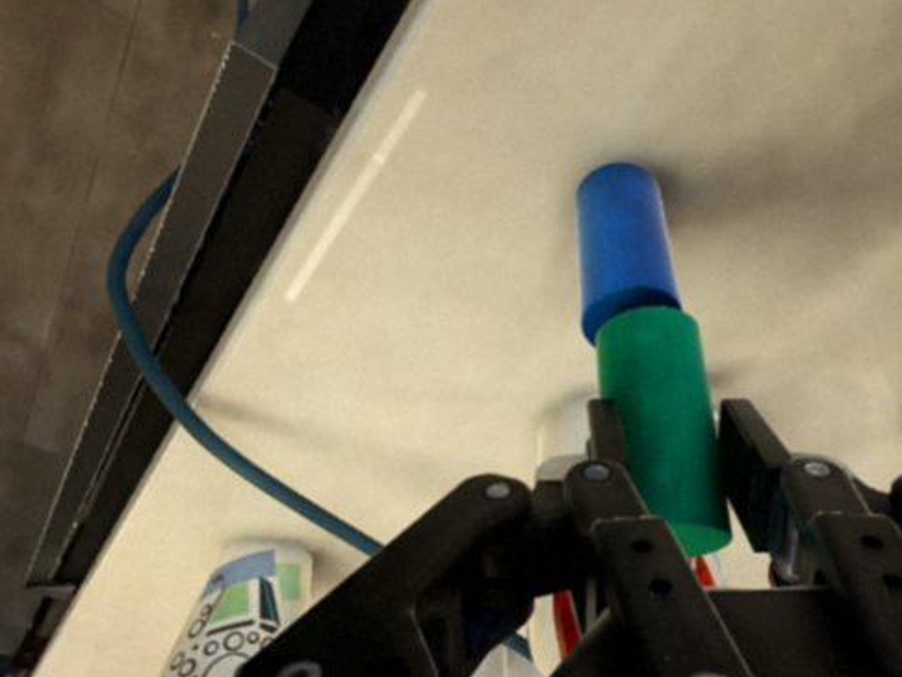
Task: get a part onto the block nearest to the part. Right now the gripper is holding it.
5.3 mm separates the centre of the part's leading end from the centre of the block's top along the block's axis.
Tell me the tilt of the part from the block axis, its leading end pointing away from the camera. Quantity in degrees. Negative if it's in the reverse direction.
-10
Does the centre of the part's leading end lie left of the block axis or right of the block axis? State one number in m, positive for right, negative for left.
0.0038
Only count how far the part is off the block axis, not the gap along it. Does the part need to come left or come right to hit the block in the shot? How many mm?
Left, 3.8 mm
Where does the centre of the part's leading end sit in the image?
[647, 336]
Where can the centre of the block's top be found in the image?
[632, 324]
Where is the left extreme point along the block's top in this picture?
[581, 331]
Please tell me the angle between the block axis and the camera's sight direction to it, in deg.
46
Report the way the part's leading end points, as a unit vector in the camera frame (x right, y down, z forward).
[-0.03, -0.88, 0.48]
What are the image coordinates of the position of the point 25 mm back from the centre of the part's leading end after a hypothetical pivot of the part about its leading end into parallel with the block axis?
[656, 405]
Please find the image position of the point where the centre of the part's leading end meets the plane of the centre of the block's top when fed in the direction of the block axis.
[645, 323]
